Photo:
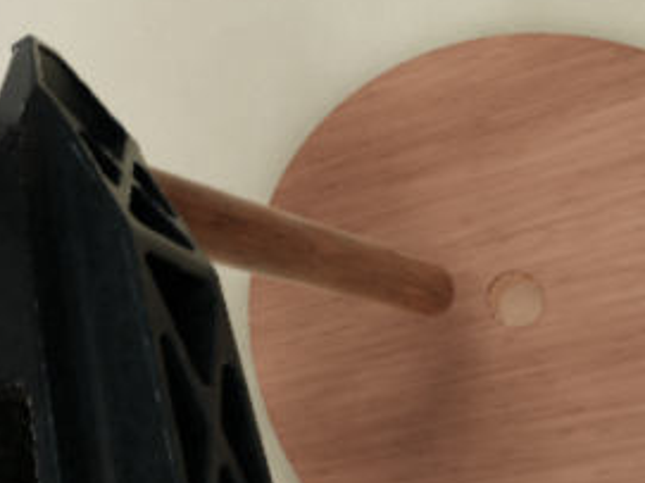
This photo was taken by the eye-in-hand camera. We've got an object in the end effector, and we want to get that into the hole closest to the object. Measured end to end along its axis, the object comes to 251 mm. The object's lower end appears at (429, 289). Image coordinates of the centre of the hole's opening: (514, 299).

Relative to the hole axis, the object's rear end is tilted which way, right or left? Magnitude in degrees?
Left, 4.5°
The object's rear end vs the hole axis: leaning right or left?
Left
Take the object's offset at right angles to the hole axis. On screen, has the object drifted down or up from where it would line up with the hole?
Down
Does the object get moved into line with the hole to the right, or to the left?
right
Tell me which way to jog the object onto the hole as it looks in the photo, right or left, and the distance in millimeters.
Right, 10.1 millimeters
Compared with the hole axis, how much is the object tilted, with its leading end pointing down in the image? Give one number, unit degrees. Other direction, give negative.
-6.6
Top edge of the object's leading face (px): (421, 262)
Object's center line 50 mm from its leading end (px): (328, 259)
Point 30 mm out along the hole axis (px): (476, 267)
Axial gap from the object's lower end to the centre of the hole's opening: 35.7 mm
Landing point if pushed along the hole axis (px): (478, 324)
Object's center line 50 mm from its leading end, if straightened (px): (341, 225)
